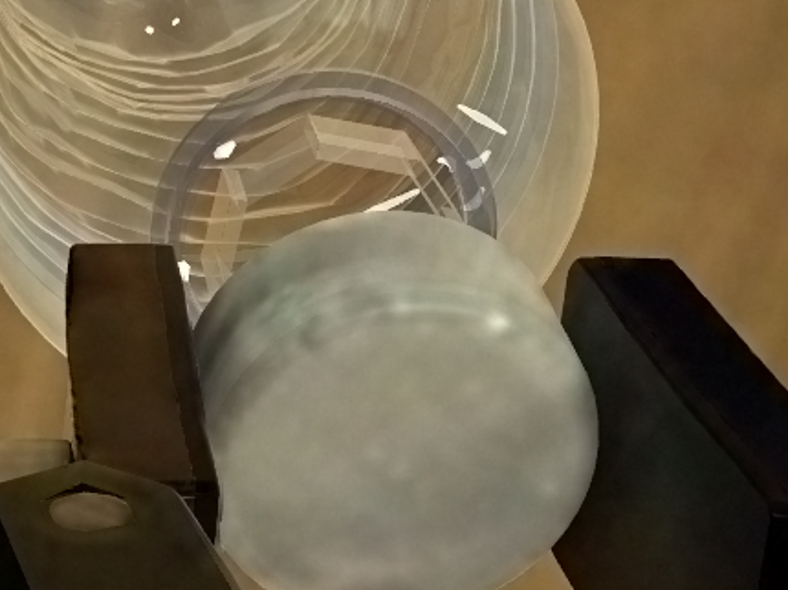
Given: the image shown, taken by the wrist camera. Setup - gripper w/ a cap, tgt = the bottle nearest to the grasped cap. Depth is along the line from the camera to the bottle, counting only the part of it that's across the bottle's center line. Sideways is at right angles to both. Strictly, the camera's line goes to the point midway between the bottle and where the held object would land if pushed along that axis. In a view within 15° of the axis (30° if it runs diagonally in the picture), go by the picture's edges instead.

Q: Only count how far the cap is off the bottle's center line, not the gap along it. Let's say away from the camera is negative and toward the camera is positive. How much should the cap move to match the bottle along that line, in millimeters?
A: -4.7 mm

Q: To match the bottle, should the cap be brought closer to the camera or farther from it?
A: Farther

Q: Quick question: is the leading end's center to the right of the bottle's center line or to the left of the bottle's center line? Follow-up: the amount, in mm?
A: 0.8 mm left

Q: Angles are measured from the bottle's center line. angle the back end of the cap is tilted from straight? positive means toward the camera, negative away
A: -11°

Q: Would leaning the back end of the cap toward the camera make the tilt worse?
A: No

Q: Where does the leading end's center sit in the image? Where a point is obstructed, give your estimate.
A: (369, 378)

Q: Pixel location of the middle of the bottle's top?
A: (340, 269)

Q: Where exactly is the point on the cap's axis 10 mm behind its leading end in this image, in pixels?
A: (395, 465)

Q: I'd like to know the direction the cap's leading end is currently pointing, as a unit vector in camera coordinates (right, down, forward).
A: [-0.03, -0.49, 0.87]

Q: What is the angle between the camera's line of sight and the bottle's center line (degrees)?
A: 22

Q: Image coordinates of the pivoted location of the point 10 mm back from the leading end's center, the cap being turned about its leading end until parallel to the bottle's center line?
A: (392, 440)

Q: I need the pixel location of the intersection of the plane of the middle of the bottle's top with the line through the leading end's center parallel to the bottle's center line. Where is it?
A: (311, 221)

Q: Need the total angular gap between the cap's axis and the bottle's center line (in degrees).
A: 11
